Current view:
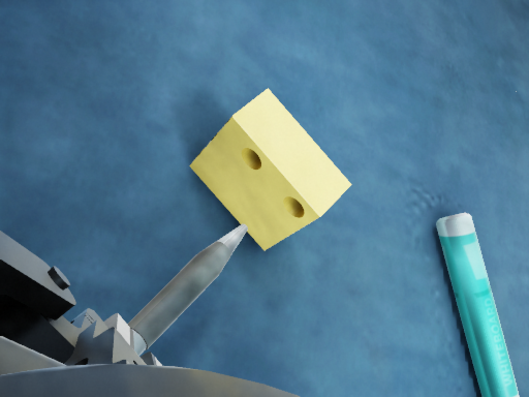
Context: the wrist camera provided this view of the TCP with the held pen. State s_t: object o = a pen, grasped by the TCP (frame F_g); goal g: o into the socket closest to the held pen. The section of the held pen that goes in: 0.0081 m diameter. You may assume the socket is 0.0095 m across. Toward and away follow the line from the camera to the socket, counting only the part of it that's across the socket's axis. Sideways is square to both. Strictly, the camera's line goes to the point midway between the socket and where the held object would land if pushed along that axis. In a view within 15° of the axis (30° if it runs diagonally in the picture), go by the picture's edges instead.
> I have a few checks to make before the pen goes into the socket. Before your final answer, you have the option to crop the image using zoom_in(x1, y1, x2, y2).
zoom_in(160, 110, 340, 290)
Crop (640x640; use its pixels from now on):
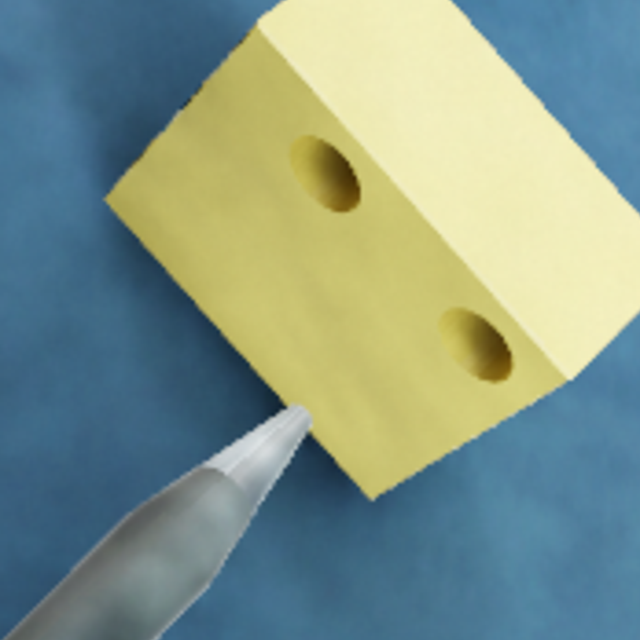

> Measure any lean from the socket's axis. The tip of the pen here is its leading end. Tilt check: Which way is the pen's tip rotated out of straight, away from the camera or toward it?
The tip is rotated 6° away from the camera.

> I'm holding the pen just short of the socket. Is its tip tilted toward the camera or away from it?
Away from the camera.

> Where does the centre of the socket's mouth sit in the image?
[475, 345]

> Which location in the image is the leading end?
[300, 416]

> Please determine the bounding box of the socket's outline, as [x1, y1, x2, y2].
[438, 307, 513, 382]

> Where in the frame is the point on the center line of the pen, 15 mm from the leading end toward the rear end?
[207, 510]

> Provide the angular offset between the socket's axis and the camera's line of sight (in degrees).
56

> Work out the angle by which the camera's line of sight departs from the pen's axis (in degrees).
54

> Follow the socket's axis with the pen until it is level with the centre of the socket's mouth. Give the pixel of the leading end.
[437, 287]

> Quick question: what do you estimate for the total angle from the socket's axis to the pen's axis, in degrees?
6
